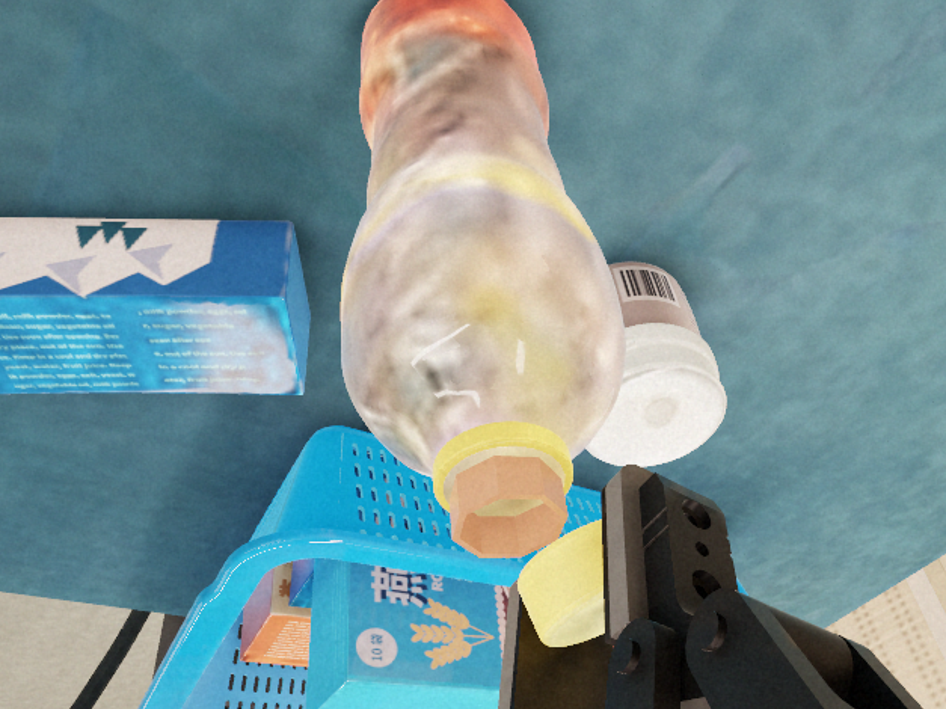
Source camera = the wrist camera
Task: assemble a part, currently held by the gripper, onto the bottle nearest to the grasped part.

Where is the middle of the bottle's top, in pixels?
(510, 527)
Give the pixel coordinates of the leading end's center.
(582, 551)
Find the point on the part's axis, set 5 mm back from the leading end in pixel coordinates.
(593, 573)
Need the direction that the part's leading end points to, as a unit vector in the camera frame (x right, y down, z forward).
[-0.45, -0.80, 0.41]
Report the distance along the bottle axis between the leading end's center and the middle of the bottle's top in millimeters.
9 mm
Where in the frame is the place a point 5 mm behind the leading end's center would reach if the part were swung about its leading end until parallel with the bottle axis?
(587, 573)
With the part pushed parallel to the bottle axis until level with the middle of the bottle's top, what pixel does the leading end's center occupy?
(575, 514)
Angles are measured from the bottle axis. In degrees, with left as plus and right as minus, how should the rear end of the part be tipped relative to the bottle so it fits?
+15°
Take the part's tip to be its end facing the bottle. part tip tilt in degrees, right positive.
-15
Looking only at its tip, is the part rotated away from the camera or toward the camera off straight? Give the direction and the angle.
Toward the camera, 11°
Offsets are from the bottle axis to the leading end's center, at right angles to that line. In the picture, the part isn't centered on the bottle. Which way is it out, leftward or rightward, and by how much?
Rightward, 14 mm
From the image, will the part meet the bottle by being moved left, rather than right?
Yes
